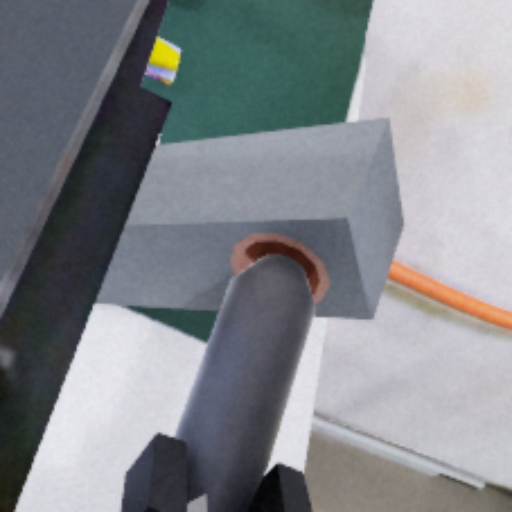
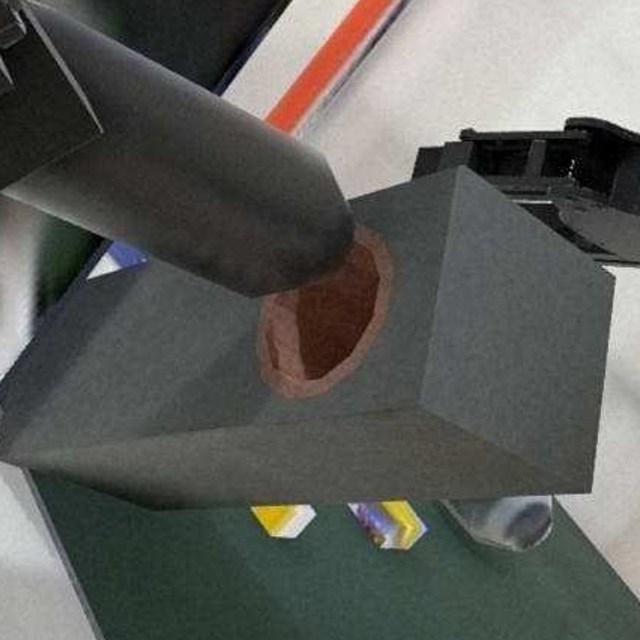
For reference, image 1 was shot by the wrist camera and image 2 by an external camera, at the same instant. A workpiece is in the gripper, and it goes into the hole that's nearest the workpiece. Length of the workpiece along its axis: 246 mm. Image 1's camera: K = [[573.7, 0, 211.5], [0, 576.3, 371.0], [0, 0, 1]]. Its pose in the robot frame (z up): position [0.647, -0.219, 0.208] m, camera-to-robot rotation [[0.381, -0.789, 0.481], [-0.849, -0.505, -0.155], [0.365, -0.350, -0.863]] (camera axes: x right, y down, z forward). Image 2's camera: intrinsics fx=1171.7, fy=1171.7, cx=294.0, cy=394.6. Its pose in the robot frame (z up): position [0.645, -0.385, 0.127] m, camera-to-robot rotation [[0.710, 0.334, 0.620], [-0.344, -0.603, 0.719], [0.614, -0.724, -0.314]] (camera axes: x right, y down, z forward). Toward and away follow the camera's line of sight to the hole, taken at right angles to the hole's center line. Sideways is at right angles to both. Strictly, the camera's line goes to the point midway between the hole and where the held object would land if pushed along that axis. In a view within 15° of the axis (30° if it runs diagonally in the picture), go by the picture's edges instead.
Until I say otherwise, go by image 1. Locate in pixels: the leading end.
[280, 271]

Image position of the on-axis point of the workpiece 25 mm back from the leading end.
[254, 349]

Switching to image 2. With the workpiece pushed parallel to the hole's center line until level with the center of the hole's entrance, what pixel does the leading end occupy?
[352, 260]

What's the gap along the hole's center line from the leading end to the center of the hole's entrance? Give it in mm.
6.9 mm

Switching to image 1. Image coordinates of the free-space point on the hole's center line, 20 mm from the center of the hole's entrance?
[254, 325]

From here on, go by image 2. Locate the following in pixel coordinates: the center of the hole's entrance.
[320, 309]

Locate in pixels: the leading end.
[321, 242]

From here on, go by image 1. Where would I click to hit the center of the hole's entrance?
[278, 273]

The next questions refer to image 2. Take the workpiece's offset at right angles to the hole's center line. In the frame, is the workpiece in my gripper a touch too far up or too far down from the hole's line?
up

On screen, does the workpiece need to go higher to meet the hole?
No

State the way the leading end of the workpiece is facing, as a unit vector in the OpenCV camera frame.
[0.70, 0.24, 0.67]

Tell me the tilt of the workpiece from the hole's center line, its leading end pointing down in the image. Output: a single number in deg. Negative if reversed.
-4

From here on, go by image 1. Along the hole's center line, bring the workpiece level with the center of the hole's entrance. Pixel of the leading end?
[288, 253]

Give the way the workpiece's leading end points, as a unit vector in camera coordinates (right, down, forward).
[0.31, -0.85, 0.42]

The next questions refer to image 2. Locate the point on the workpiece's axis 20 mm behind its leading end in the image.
[223, 195]

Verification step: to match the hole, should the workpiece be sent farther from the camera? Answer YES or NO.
YES

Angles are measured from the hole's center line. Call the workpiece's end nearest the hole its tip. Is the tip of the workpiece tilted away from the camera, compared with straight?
Yes

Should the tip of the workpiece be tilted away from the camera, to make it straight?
No

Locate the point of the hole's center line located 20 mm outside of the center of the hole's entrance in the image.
[224, 257]
